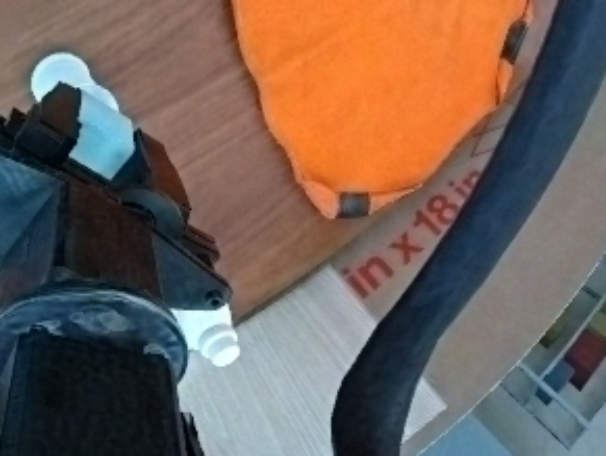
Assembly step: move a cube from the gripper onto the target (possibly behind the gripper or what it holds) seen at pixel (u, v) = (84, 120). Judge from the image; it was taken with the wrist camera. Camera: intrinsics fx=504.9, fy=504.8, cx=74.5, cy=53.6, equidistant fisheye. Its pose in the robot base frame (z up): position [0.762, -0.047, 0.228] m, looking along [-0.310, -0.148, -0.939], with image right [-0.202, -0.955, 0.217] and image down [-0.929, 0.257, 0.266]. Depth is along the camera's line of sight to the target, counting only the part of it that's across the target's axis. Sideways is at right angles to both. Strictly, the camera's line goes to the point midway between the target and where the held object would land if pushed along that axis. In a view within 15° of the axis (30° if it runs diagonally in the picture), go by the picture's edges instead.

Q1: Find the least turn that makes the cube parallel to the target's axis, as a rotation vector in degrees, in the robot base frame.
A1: [16, -1, 0]
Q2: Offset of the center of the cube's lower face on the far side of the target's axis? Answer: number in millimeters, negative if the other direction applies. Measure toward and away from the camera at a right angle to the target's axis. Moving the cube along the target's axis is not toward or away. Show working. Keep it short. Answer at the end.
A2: Leading end at (88, 127), target at (84, 120)
Gap along the axis ≈ 6.4 mm
Pushed straight on, it lands at (84, 120)
Its miss has a component of 0.4 px away from the camera
Scale that way ≈ 2.25 px/mm
Offset = 0.4 / 2.25 = 0.2 mm
Answer: 0.2
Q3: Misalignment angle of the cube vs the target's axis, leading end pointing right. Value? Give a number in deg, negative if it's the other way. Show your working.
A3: Leading end at (88, 127)
20 mm back along its center line: (86, 152)
If it were straight, that would be at (101, 149)
The difference has a component of 14.8 px left
At about 2.87 px/mm, that's 14.8 / 2.87 = 5.2 mm
Its rear end leans asin(5.2 / 20) = 15° that way, so its leading end points right
Answer: 15
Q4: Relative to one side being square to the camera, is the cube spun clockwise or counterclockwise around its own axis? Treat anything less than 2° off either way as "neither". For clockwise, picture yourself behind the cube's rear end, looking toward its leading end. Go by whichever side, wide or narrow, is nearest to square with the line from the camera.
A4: clockwise
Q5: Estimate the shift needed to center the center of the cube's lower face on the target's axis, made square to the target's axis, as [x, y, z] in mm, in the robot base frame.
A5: [0.2, -0.1, 0.0]
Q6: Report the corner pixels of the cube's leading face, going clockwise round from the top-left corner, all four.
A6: (79, 85), (133, 120), (96, 165), (43, 133)
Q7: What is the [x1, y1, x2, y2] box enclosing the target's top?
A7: [47, 84, 120, 153]
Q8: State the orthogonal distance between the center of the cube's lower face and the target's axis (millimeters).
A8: 0.2 mm
